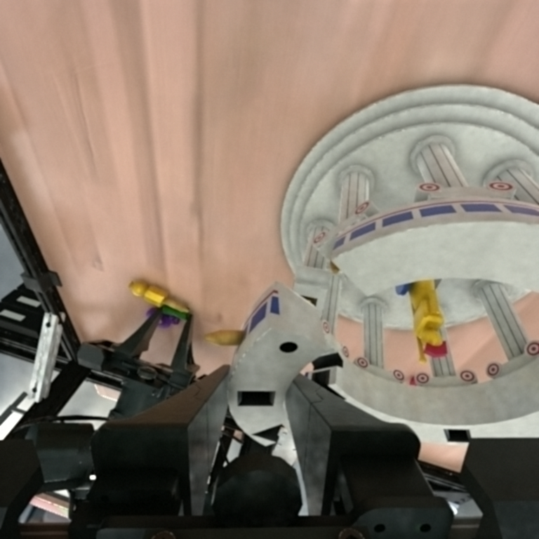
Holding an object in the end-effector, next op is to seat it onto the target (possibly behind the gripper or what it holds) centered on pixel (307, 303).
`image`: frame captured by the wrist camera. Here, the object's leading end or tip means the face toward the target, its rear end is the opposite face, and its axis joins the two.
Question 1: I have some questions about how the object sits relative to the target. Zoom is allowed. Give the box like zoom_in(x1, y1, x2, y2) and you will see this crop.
zoom_in(210, 210, 420, 420)
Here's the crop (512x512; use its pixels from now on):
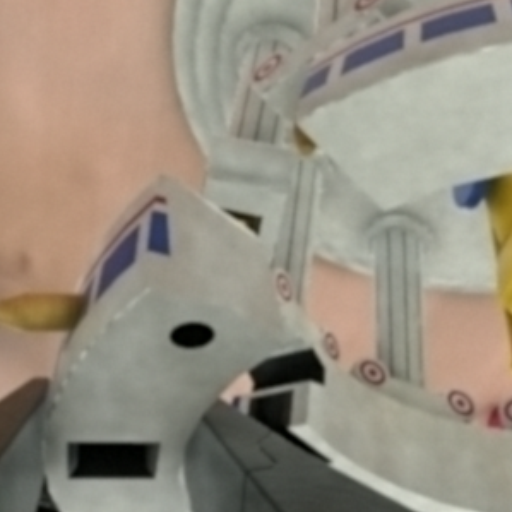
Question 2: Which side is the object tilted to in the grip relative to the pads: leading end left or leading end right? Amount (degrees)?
Left, 1°
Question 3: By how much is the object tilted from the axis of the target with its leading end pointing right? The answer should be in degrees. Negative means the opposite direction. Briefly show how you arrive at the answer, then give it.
Leading end at (149, 349)
20 mm back along its center line: (151, 429)
If it were straight, that would be at (127, 426)
The difference has a component of 24.8 px right
At about 4.72 px/mm, that's 24.8 / 4.72 = 5.3 mm
Its rear end leans asin(5.3 / 20) = 15° that way, so its leading end points left
=> -15
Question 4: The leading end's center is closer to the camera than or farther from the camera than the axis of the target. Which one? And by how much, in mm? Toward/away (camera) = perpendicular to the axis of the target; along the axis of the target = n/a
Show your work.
Leading end at (149, 349), target at (237, 227)
Gap along the axis ≈ 43.7 mm
Pushed straight on, it lands at (185, 220)
Its miss has a component of 5.7 px farther from the camera
Scale that way ≈ 2.56 px/mm
Offset = 5.7 / 2.56 = 2.2 mm
=> Farther, 2.2 mm
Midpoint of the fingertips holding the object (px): (115, 392)
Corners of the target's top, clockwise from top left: (202, 175), (289, 192), (270, 275), (192, 258)
